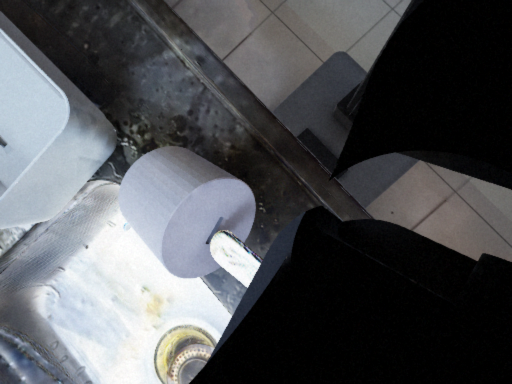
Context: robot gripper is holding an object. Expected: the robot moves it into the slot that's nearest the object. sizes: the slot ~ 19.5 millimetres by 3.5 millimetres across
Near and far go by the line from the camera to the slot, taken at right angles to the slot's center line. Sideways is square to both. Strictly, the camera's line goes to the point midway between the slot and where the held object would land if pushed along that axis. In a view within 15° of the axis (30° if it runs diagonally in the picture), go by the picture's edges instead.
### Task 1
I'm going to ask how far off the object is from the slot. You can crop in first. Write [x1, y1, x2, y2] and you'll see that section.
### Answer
[200, 190, 300, 290]
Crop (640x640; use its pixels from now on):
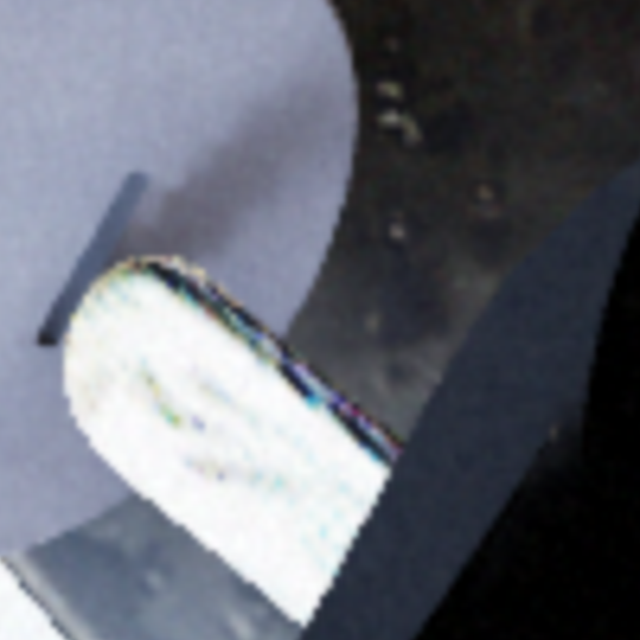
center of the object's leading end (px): [86, 304]
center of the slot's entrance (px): [93, 259]
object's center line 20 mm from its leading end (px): [209, 411]
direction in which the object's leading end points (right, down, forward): [-0.64, -0.35, 0.68]
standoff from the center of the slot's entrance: 1.2 mm
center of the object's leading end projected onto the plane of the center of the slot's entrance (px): [79, 298]

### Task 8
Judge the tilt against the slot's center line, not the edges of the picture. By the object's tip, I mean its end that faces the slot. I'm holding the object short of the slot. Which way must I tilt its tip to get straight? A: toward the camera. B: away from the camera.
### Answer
A

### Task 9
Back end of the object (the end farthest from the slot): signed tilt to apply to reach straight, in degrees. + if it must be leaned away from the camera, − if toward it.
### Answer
5°

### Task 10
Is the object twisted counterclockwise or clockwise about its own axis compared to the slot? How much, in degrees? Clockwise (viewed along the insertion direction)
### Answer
0 degrees

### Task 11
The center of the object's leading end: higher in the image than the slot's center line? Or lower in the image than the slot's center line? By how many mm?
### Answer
3.7 mm lower
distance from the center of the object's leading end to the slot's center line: 4.3 mm
